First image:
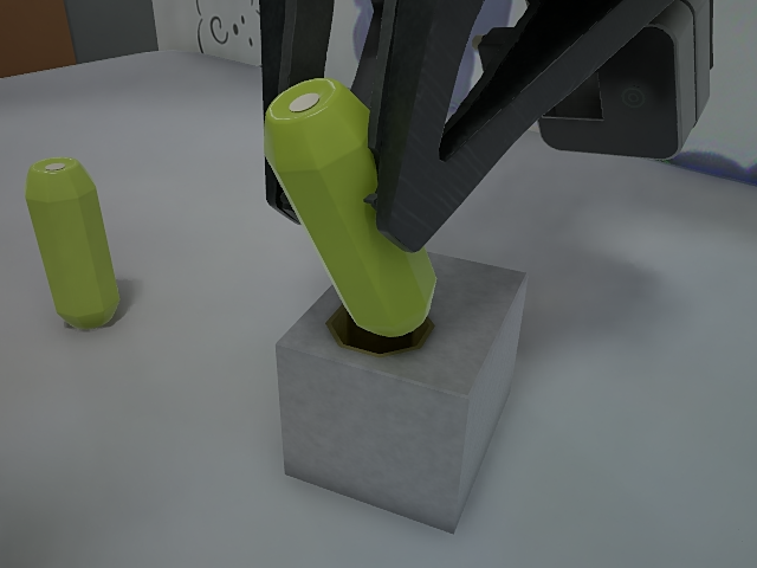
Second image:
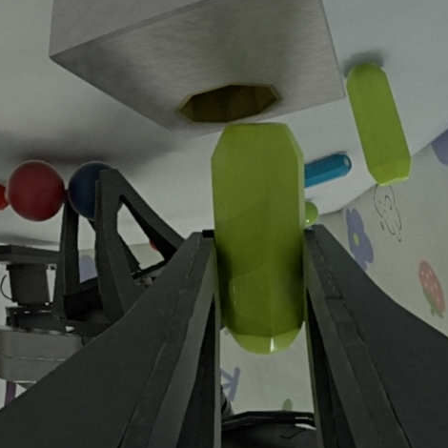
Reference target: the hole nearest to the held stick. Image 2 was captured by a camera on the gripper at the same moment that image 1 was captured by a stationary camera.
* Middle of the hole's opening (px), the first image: (380, 324)
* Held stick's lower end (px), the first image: (399, 313)
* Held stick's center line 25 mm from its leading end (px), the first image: (359, 225)
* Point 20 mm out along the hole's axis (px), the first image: (382, 243)
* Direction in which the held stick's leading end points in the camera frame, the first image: [0.32, 0.69, 0.65]
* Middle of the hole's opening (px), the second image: (228, 105)
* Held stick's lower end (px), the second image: (256, 124)
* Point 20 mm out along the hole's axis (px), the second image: (244, 197)
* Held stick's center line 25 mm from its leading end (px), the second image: (260, 237)
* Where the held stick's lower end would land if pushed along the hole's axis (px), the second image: (252, 102)
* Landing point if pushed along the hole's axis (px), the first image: (398, 333)
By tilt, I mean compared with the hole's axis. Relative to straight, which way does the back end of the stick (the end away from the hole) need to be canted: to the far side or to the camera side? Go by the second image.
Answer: Camera side
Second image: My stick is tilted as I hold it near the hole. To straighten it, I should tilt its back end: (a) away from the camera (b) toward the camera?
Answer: b
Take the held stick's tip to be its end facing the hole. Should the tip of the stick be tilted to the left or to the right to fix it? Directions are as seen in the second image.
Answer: The tip should be tilted to the left.
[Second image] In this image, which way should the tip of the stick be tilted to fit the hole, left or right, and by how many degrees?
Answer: Left, 8 degrees
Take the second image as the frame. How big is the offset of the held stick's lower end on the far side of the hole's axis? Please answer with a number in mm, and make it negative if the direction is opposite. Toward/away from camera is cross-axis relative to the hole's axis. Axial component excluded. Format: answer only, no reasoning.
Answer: 0
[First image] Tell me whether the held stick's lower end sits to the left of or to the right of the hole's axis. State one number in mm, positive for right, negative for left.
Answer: 4
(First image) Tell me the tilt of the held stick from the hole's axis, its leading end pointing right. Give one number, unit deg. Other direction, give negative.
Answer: 19
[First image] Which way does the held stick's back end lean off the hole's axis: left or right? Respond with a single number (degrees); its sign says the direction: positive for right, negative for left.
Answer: -19
